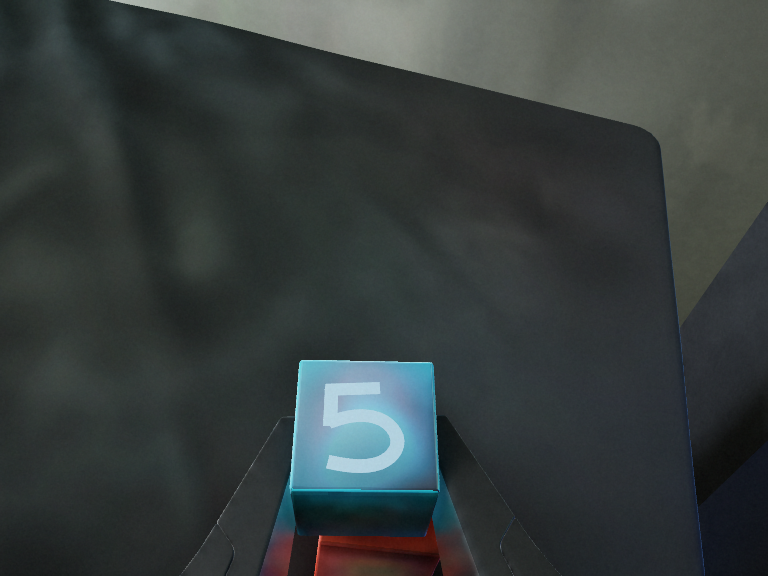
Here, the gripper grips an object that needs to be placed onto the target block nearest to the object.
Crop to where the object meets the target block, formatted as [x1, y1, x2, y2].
[180, 236, 520, 576]
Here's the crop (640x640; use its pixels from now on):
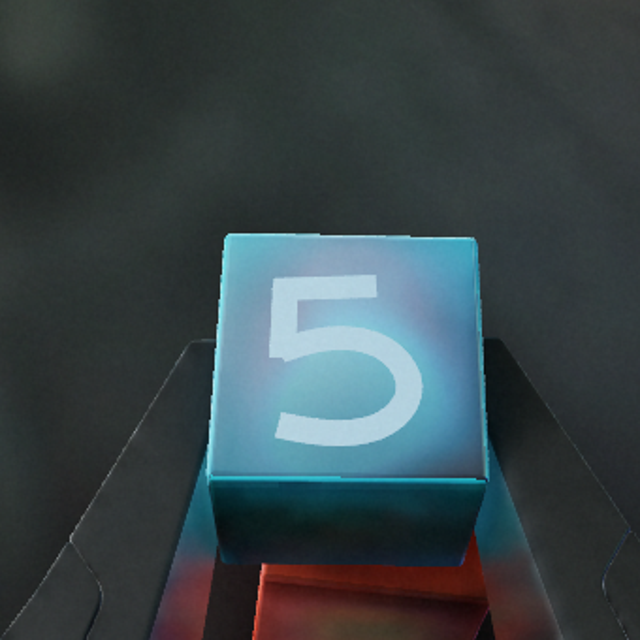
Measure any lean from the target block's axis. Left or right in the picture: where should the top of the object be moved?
Right
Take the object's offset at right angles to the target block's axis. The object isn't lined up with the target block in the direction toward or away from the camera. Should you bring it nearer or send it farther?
Farther
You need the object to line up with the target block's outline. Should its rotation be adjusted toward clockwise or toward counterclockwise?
It should be adjusted toward clockwise.
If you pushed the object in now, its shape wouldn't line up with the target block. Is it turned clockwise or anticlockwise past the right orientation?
It's turned anticlockwise past it.
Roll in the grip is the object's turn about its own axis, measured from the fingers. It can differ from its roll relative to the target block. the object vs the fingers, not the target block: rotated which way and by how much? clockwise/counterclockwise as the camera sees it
clockwise, 2°
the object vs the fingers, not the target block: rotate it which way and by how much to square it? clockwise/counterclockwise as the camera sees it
counterclockwise, 2°
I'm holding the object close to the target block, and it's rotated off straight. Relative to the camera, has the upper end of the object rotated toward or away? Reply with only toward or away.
toward
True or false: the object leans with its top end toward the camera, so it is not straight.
True
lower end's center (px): [344, 449]
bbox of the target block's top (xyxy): [258, 370, 496, 605]
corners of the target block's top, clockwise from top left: [286, 370], [496, 395], [494, 605], [258, 579]
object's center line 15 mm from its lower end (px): [347, 403]
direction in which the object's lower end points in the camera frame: [-0.05, 0.59, 0.81]
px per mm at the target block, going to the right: 7.4
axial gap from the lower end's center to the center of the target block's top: 8.6 mm
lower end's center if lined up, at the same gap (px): [392, 452]
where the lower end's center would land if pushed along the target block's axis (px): [337, 479]
